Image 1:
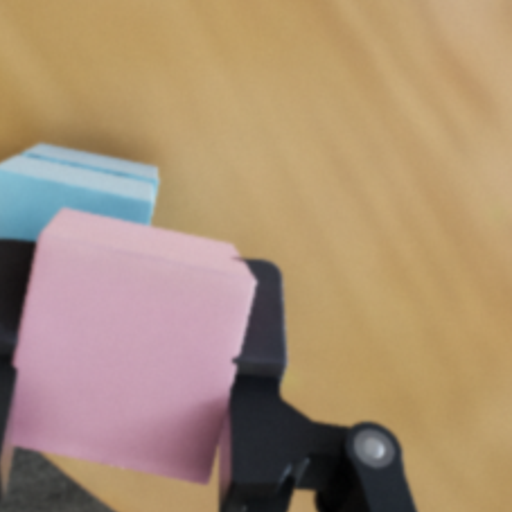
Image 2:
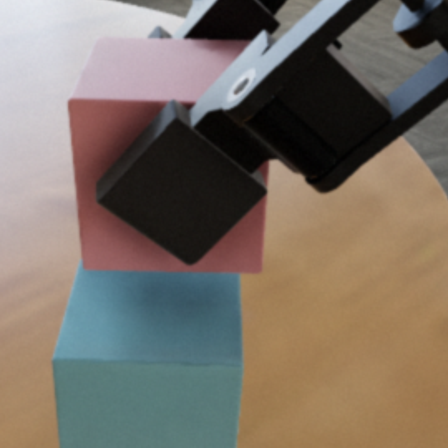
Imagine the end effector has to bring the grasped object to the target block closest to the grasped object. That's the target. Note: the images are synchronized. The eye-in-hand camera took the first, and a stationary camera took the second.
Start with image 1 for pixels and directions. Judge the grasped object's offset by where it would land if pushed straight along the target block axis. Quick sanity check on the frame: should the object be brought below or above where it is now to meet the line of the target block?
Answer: Above

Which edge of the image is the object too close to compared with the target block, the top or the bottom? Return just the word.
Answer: bottom

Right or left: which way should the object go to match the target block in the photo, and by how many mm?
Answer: Left, 13 mm

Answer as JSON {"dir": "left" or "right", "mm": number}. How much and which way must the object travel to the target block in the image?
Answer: {"dir": "left", "mm": 13}

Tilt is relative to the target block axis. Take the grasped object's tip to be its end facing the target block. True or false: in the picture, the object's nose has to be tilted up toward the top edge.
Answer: True

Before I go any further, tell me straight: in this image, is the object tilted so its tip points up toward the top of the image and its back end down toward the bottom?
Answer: No
